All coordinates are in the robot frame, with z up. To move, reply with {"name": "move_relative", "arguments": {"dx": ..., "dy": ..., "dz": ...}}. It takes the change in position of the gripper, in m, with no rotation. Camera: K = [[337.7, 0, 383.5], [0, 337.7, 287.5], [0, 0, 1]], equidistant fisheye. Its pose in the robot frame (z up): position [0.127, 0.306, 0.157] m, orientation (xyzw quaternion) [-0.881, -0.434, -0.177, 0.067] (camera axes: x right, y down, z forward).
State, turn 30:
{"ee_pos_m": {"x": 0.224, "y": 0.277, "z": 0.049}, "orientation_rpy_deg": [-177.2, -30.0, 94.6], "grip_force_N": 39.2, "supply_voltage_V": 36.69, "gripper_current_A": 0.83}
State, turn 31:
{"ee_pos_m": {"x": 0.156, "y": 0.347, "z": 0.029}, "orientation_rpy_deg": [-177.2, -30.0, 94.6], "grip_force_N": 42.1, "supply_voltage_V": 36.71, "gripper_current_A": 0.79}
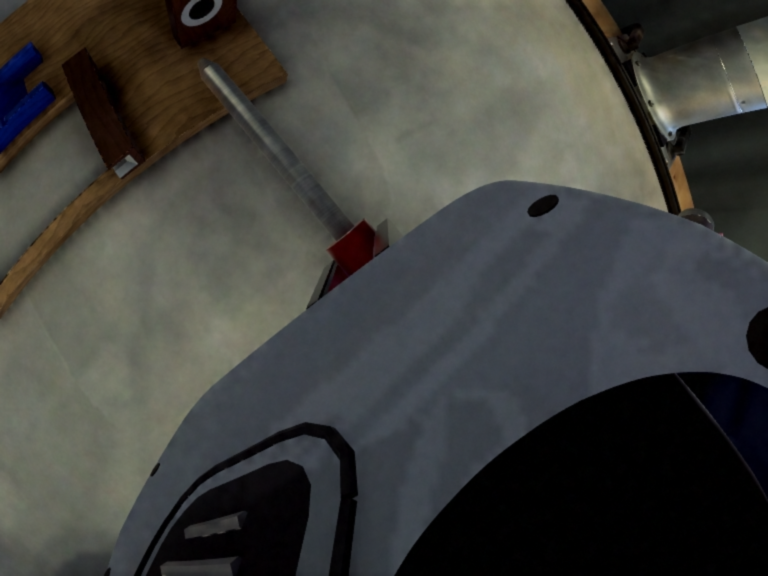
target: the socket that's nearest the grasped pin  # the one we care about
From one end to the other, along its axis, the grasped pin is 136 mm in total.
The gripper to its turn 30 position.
{"name": "move_relative", "arguments": {"dx": 0.068, "dy": -0.070, "dz": 0.020}}
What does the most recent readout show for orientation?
[-177.2, -30.0, 94.6]
